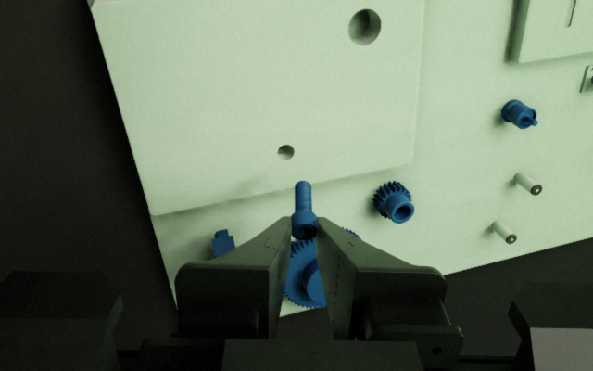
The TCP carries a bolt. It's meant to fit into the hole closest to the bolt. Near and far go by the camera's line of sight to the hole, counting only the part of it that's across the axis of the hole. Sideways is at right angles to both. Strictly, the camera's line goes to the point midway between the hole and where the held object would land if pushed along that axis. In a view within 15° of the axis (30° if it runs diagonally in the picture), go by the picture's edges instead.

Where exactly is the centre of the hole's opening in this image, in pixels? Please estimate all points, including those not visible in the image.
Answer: (285, 152)

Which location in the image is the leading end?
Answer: (303, 186)

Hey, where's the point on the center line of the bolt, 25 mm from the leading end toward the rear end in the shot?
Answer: (304, 226)

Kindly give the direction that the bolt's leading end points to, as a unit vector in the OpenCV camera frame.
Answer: [-0.01, -0.72, 0.69]

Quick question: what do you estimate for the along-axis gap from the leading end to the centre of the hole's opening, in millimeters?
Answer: 23.6 mm

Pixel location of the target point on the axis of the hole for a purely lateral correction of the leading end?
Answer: (297, 174)

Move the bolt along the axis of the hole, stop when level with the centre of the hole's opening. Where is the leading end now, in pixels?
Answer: (291, 164)

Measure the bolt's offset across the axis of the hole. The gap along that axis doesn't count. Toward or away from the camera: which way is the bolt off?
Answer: Away from the camera

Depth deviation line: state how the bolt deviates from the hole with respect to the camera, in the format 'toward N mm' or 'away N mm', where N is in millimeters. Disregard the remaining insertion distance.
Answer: away 8.0 mm

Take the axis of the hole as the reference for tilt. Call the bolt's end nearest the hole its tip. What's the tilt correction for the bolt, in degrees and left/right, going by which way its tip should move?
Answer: 19° left

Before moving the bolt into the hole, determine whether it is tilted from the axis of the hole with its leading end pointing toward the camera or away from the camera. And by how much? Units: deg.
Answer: toward, 9°
